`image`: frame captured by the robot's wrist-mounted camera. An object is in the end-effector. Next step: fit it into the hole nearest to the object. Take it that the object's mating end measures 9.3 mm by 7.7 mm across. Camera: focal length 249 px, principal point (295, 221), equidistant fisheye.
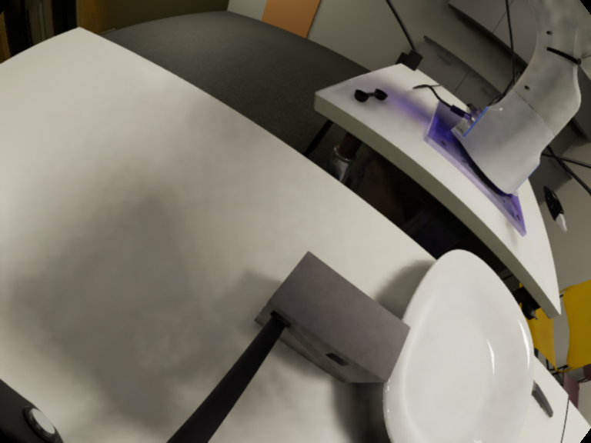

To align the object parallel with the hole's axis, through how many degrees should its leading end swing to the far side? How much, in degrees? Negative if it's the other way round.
-21
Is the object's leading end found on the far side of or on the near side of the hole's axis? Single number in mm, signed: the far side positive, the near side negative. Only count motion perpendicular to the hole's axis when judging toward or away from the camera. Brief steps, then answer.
Leading end at (277, 323), hole at (281, 319)
Gap along the axis ≈ 3.3 mm
Pushed straight in, it lands at (281, 318)
Its miss has a component of 1.1 px to the near side
Scale that way ≈ 0.57 px/mm
Offset = 1.1 / 0.57 = 1.9 mm
Final answer: -1.9
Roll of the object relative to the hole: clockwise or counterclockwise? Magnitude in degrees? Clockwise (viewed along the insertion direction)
counterclockwise, 5 degrees
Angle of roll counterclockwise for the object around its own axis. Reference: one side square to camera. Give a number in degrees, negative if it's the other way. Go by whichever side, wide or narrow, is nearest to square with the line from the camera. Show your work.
Across its leading end, its midline runs from (270, 318) to (284, 327)
Square to the camera, that would run from (270, 318) to (284, 327)
So it's rolled about 0°
Final answer: 0
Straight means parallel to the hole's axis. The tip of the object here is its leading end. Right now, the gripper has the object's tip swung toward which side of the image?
Left
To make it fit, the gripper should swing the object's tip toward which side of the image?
Right
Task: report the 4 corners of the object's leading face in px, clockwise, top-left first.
(272, 314), (287, 324), (281, 331), (267, 322)
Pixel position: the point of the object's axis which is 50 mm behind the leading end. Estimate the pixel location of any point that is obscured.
(220, 400)
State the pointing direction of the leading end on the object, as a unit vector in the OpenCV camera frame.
[0.39, -0.35, 0.85]
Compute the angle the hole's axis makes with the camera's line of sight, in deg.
73 degrees
